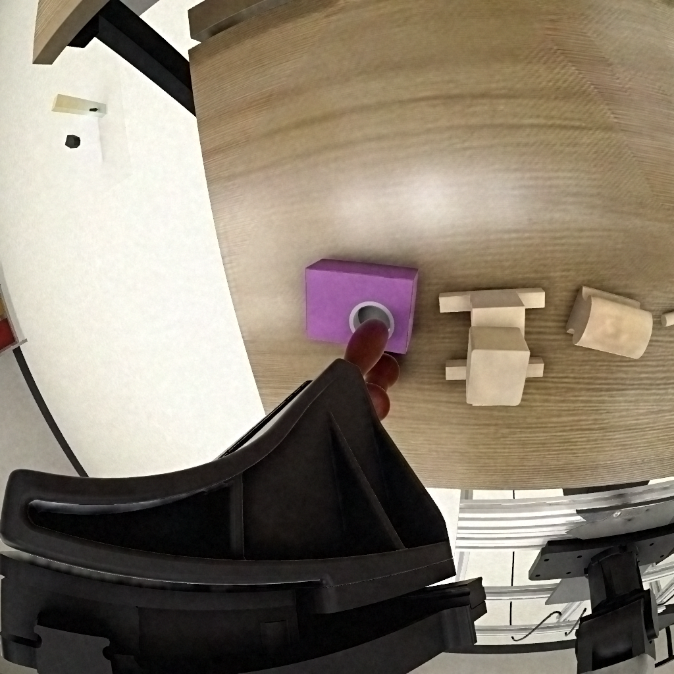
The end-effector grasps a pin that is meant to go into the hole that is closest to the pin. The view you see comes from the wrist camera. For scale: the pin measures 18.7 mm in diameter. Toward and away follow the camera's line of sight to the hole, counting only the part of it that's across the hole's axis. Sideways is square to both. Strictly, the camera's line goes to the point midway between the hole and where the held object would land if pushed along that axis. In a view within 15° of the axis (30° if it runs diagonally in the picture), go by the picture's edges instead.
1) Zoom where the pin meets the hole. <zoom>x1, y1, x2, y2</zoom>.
<zoom>330, 290, 440, 400</zoom>
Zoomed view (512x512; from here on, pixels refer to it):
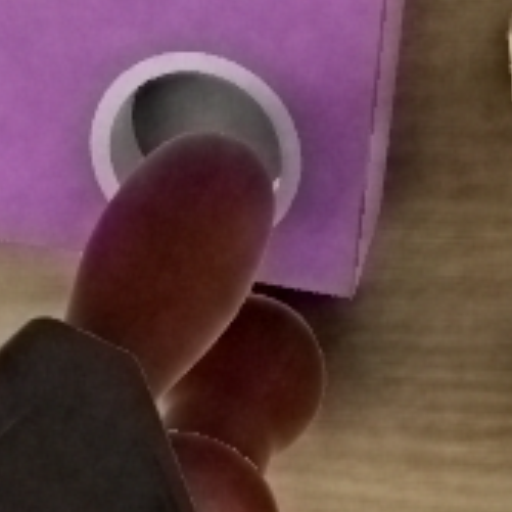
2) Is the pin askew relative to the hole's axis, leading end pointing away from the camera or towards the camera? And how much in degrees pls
0 degrees
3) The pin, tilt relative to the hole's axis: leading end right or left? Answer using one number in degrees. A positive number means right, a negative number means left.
0
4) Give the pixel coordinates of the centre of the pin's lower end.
(210, 191)
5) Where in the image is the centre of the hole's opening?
(194, 155)
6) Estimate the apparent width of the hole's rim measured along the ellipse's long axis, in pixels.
177 px
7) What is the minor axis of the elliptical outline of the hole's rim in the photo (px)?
158 px
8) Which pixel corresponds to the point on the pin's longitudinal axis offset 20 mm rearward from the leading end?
(170, 261)
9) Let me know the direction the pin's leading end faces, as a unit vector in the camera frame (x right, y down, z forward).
[0.32, -0.41, 0.85]
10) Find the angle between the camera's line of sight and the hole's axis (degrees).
26 degrees
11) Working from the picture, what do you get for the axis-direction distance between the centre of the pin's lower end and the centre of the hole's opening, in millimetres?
9 mm
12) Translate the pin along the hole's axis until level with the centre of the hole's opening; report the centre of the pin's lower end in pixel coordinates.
(225, 164)
